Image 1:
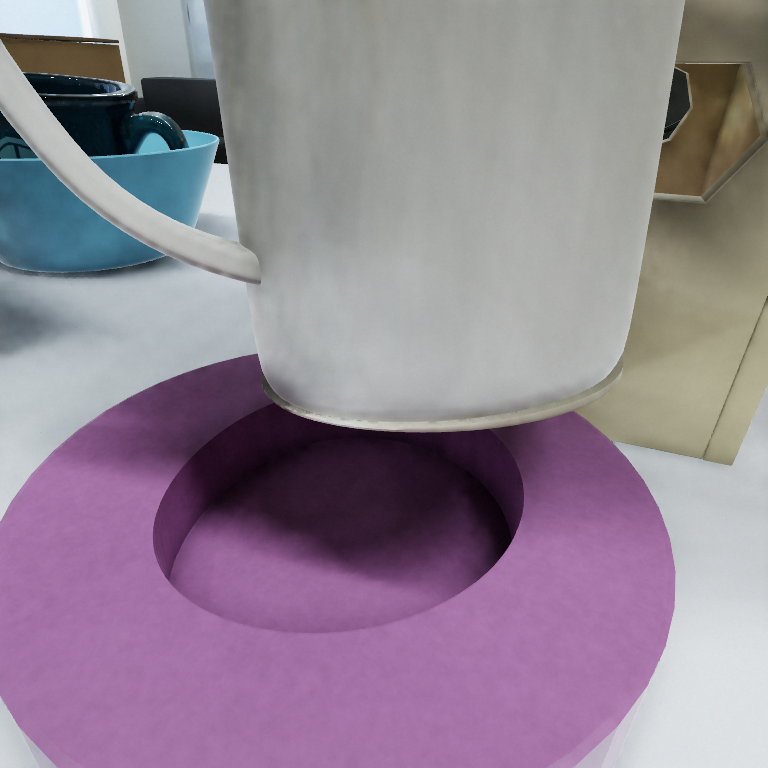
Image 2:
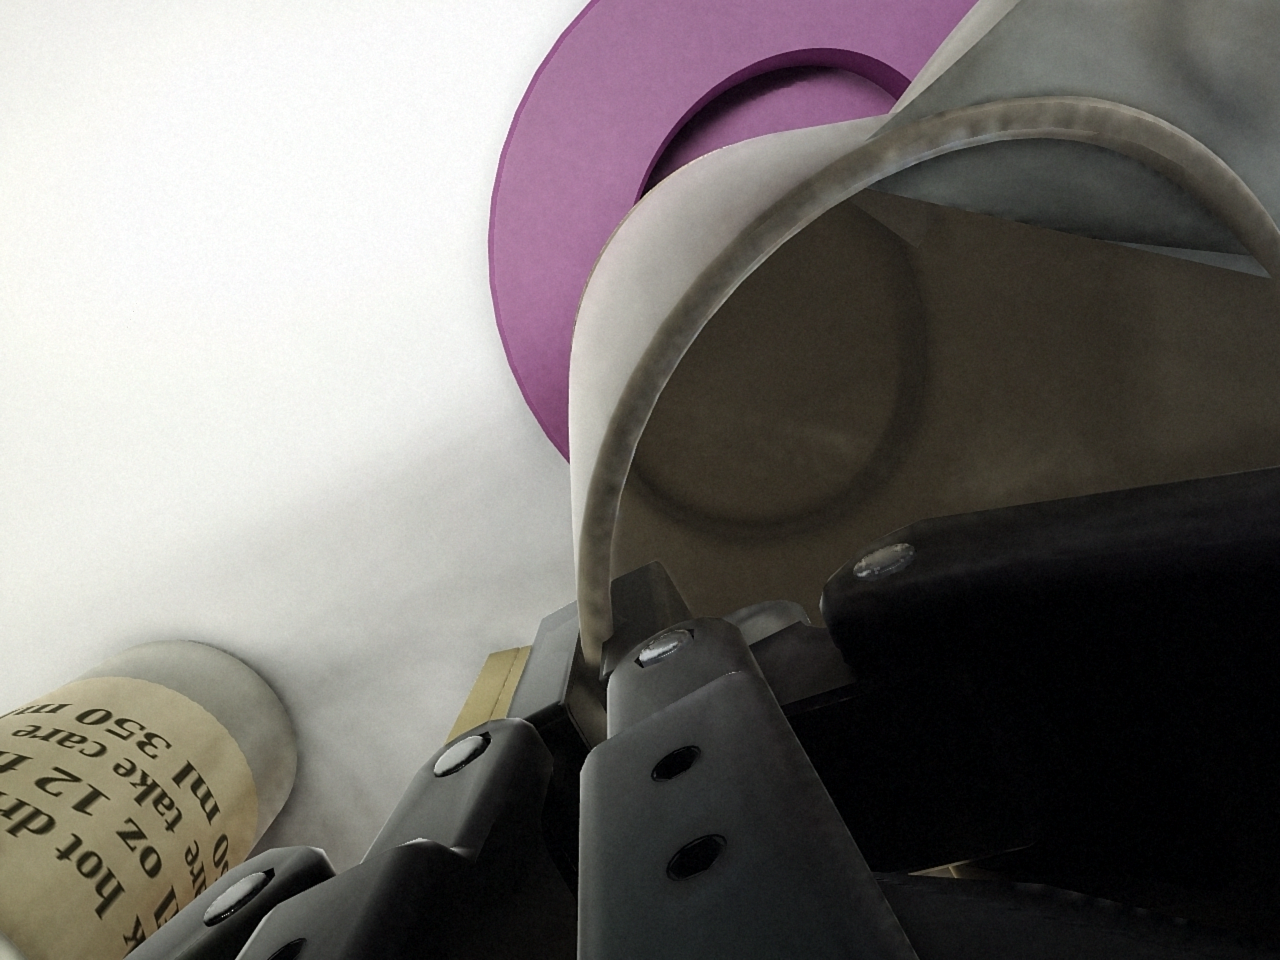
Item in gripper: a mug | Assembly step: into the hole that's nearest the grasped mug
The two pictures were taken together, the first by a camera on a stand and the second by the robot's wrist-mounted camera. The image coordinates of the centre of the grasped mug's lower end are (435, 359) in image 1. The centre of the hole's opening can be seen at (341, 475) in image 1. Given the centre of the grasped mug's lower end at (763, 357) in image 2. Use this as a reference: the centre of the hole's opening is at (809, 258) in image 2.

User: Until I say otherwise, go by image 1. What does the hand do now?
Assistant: Swing the mug's back end 3 degrees to the right and 10 degrees nearer to the camera, pivoting on its leading end. Shift the mug 20.8 mm to the left and 10.3 mm nearer to the camera. Then guide it straight in.
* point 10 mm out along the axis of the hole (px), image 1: (341, 441)
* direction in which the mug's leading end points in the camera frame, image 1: [0.02, 0.94, 0.33]
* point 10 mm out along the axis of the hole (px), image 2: (816, 257)
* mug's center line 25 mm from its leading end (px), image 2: (795, 386)
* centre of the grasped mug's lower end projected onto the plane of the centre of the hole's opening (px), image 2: (753, 347)
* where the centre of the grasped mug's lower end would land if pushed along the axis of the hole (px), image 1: (428, 453)
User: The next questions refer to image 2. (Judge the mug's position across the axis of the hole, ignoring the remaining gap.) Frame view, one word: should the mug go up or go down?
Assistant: up
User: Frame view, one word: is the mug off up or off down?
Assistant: down
